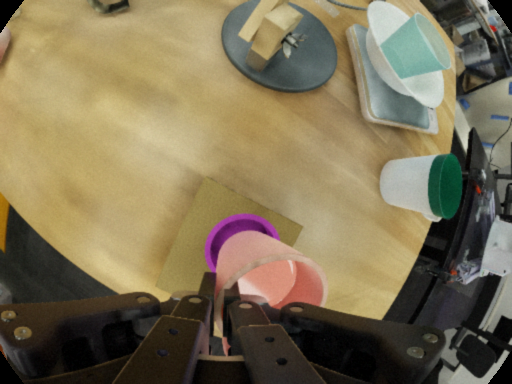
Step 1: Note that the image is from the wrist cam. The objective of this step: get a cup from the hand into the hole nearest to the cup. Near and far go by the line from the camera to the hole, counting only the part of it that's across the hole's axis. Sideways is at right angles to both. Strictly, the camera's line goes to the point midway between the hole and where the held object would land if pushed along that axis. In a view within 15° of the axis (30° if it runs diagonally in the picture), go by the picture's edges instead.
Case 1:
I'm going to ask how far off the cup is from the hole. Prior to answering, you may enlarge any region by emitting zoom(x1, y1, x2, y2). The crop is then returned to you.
zoom(150, 170, 310, 330)
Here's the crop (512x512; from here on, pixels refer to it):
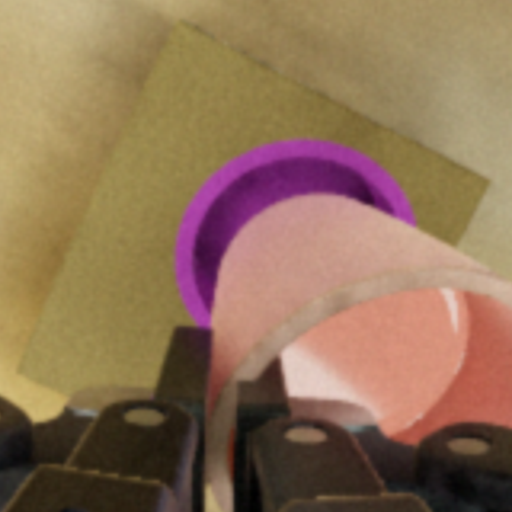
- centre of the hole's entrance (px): [300, 261]
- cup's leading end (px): [312, 281]
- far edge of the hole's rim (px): [339, 344]
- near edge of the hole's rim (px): [257, 166]
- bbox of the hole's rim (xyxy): [193, 157, 402, 354]
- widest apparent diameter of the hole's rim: 212 px
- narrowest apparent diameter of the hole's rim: 194 px
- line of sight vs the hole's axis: 22.7°
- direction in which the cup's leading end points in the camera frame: [-0.26, -0.11, 0.96]
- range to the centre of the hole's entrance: 18.2 cm
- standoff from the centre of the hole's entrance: 15.8 mm
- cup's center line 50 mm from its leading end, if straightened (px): [362, 384]
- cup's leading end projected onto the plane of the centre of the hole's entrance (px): [301, 259]

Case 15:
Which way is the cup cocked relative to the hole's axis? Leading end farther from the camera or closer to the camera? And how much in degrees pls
closer, 3.0°

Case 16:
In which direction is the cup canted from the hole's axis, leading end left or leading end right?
left

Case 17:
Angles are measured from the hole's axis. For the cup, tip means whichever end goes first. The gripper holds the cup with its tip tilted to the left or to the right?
The tip is tilted to the left.
